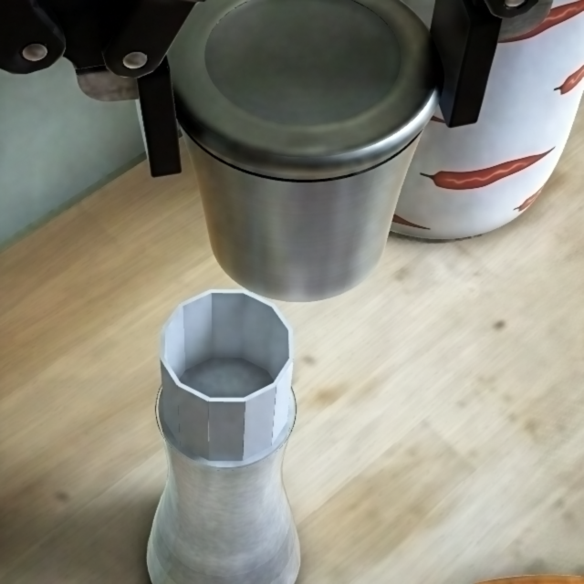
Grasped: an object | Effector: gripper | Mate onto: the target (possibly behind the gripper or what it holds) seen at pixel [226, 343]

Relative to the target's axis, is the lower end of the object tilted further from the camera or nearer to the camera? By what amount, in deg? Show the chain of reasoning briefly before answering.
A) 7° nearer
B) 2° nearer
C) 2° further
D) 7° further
Lower end at (297, 231)
50 mm back along its center line: (301, 96)
If it were straight, that would be at (309, 102)
The difference has a component of 5.7 px further from the camera
At about 3.09 px/mm, that's 5.7 / 3.09 = 1.8 mm
Its top leans asin(1.8 / 50) = 2° that way, so its lower end points nearer to the camera
=> B

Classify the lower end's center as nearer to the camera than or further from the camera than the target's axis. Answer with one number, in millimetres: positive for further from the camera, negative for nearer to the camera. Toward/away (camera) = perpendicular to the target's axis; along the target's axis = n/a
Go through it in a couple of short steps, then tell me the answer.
Lower end at (297, 231), target at (226, 343)
Gap along the axis ≈ 60.3 mm
Pushed straight on, it lands at (287, 350)
Its miss has a component of 3.4 px nearer to the camera
Scale that way ≈ 2.73 px/mm
Offset = 3.4 / 2.73 = 1.2 mm
=> -1.2
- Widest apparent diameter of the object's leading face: 178 px
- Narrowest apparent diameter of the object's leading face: 136 px
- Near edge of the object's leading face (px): (295, 303)
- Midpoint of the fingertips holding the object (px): (307, 134)
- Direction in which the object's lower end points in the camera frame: [-0.01, 0.60, 0.80]
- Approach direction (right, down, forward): [-0.05, 0.57, 0.82]
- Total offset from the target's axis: 18.9 mm
